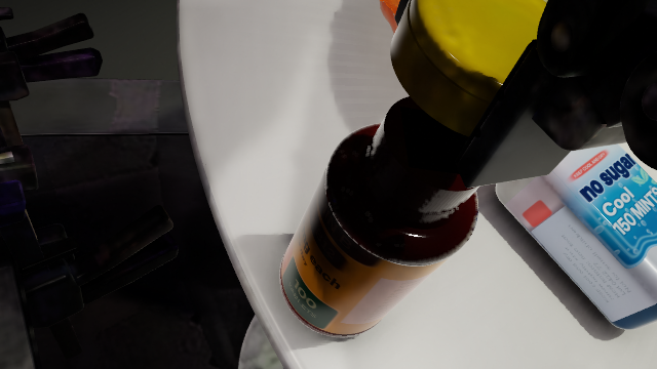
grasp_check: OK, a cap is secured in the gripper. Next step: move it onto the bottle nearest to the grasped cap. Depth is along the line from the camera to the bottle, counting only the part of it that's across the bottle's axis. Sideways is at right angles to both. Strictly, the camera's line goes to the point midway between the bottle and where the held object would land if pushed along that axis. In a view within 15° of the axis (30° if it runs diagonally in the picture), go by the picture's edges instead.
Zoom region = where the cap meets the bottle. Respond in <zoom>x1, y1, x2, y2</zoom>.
<zoom>270, 0, 630, 360</zoom>
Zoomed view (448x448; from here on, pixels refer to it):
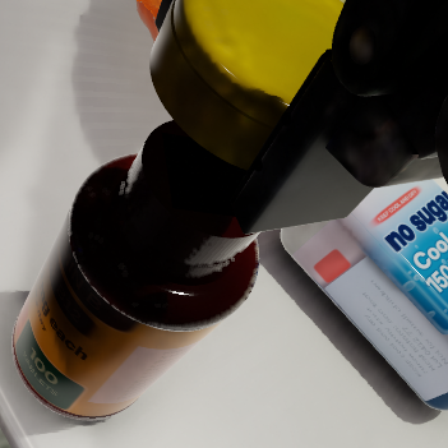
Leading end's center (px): (248, 92)
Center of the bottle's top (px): (211, 174)
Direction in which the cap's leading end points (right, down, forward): [-0.29, 0.53, 0.80]
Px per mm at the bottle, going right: 4.6
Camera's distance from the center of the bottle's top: 14.5 cm
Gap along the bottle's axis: 24.7 mm
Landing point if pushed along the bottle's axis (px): (192, 171)
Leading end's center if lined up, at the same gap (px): (269, 96)
